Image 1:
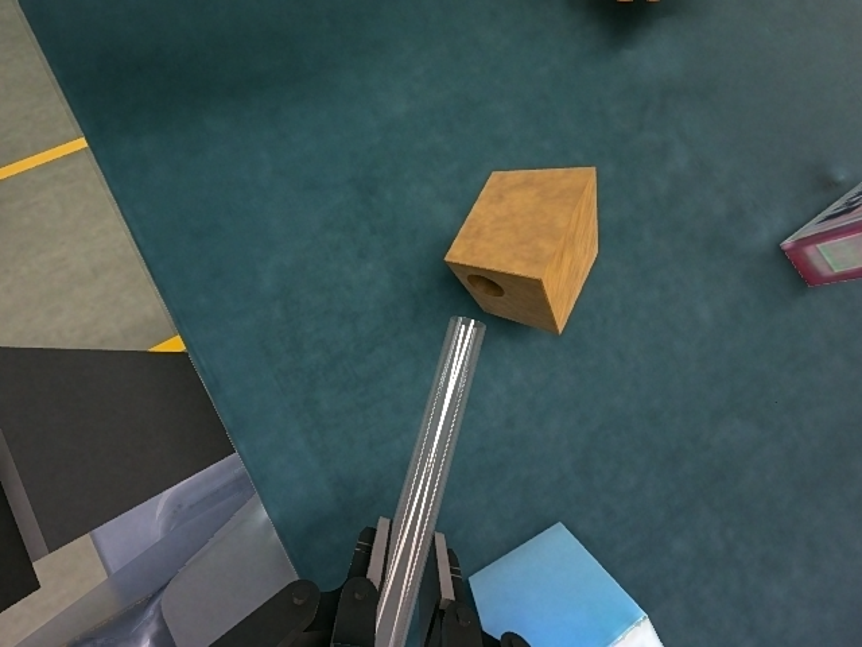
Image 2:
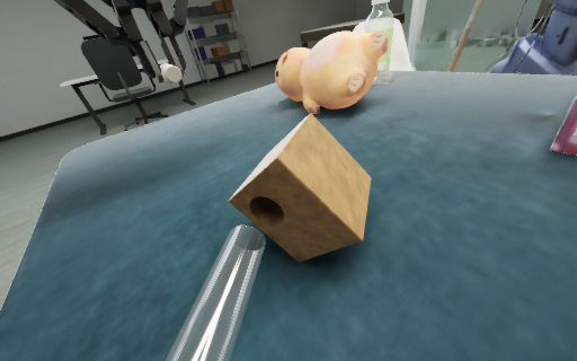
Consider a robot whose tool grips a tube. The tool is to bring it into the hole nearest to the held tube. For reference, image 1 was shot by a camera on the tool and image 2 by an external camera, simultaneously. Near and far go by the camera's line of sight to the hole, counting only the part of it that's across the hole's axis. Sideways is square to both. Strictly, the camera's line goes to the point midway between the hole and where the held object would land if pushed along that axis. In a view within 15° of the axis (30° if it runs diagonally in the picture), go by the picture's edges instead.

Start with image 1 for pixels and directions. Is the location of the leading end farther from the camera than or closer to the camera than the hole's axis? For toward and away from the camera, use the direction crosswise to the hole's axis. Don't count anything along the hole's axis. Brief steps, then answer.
Image 1: leading end at [468, 322], hole at [485, 285]
Image 2: leading end at [247, 238], hole at [266, 211]
Let g be the gap along the axis, d the offset away from image 1's camera, and s the offset to the right in image 1
s ≈ 0.9 mm
In image 1 it looks 21.4 mm out along the axis: 0.94 g + 0.35 d = 21.4
In image 2 it looks -1.1 mm across the axis (right is positive): 0.67 d + 0.74 s = -1.1
Solving: g = 23.7 mm, d = -2.6 mm
Answer: Closer
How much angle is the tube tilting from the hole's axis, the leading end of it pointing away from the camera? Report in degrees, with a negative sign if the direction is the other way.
1
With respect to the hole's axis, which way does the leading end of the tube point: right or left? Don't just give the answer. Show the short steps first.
Leading end at [468, 322]
50 mm back along its center line: [443, 414]
If it were straight, that would be at [424, 406]
The difference has a component of 20.3 px right
At about 1.97 px/mm, that's 20.3 / 1.97 = 10.3 mm
Its back end leans asin(10.3 / 50) = 12° that way, so its leading end points left
Answer: Left
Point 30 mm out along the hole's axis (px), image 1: [461, 332]
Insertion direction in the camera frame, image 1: [0.47, -0.87, 0.15]
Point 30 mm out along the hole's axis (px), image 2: [242, 251]
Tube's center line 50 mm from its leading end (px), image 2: [203, 347]
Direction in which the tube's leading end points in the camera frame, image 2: [0.16, -0.55, 0.82]
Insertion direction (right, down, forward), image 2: [0.35, -0.58, 0.74]
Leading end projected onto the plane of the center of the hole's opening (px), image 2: [266, 208]
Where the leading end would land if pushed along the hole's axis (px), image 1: [487, 285]
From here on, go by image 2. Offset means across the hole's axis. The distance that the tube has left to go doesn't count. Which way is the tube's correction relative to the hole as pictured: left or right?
Right
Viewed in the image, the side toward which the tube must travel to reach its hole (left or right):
Right
